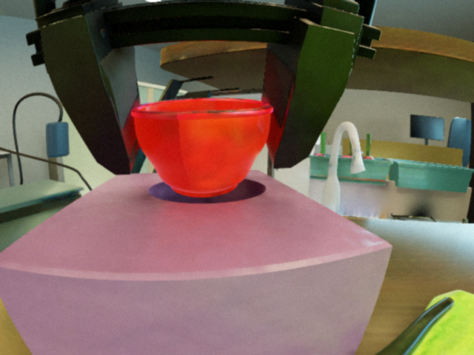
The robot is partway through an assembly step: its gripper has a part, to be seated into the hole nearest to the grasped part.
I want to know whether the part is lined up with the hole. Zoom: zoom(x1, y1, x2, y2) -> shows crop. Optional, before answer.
zoom(100, 40, 340, 280)
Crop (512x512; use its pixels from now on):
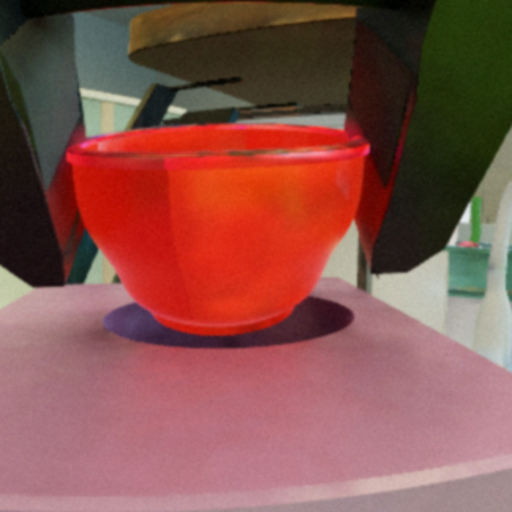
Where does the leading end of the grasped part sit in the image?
(222, 301)
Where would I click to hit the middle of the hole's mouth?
(228, 313)
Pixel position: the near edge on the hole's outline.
(230, 348)
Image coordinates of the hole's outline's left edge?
(105, 315)
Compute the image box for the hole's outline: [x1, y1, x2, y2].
[103, 291, 353, 348]
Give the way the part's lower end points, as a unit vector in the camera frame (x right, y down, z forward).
[-0.02, 0.92, 0.39]
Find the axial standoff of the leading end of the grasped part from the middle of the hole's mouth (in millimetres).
2.7 mm
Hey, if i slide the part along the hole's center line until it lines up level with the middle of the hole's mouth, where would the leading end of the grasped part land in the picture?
(222, 317)
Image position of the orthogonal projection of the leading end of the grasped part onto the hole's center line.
(228, 298)
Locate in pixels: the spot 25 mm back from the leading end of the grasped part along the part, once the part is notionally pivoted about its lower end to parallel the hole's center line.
(221, 155)
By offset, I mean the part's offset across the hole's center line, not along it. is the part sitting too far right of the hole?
no
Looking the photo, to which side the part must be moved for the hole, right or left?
Right
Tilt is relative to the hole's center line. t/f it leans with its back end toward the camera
true
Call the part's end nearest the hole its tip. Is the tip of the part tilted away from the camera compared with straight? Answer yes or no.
yes
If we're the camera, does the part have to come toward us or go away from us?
away from us
